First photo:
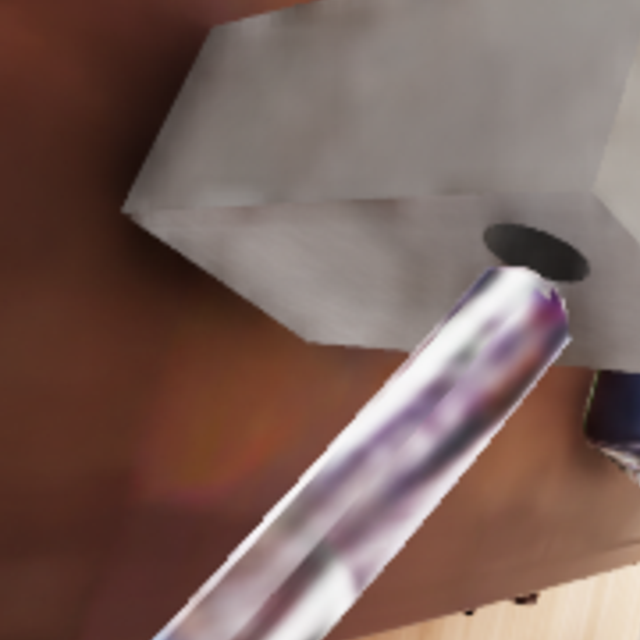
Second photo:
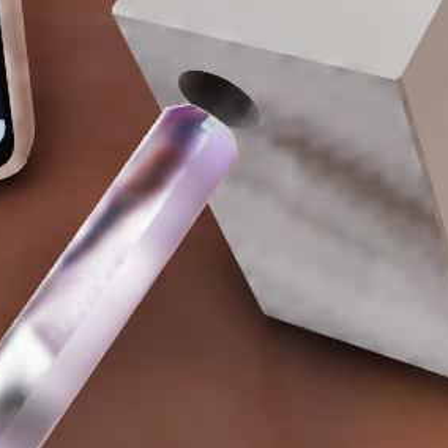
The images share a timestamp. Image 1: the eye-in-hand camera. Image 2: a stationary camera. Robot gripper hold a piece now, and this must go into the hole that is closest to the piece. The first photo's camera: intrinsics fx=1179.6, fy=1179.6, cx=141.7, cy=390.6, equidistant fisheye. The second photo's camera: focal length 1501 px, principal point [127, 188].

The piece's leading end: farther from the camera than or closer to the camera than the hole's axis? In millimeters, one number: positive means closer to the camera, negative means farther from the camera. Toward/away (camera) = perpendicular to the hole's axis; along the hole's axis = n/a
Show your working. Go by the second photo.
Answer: The second photo: leading end at [211, 119], hole at [218, 100]
The first photo: leading end at [538, 290], hole at [535, 253]
Let g be the gap along the axis, d the offset away from the second photo's camera, and s the offset to the right in the second photo
s ≈ 0.5 mm
In the second photo it looks 3.0 mm out along the axis: 0.89 g + 0.45 d = 3.0
In the first photo it looks 1.8 mm across the axis (right is positive): -0.98 d + 0.18 s = 1.8
Solving: g = 4.3 mm, d = -1.7 mm
=> 1.7

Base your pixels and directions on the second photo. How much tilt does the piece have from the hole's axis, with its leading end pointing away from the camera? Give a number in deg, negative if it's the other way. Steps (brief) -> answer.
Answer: If it were straight, the piece would be seen about 64° from end-on
It's seen about 82° from end-on
Its rear end leans 82 - 64 = 18° farther from the camera, so its leading end points closer to the camera
=> -18

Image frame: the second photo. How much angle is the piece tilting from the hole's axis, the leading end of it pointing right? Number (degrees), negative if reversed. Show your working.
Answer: Leading end at [211, 119]
50 mm back along its center line: [16, 399]
If it were straight, that would be at [41, 406]
The difference has a component of 26.1 px left
At about 7.14 px/mm, that's 26.1 / 7.14 = 3.7 mm
Its rear end leans asin(3.7 / 50) = 4° that way, so its leading end points right
=> 4

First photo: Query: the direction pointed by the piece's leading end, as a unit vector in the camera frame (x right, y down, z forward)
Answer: [0.67, -0.73, 0.10]

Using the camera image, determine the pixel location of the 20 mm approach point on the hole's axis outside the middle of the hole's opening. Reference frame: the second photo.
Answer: [155, 206]

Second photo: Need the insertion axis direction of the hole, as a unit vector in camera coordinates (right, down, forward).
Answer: [0.48, -0.80, 0.37]

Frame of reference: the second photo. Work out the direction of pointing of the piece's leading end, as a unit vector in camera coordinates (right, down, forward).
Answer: [0.57, -0.82, 0.07]

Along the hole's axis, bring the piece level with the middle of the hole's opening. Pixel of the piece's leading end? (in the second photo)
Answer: [224, 97]

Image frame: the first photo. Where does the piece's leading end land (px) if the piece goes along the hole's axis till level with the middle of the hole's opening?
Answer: [549, 259]

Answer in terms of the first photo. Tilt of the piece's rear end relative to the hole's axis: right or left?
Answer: left
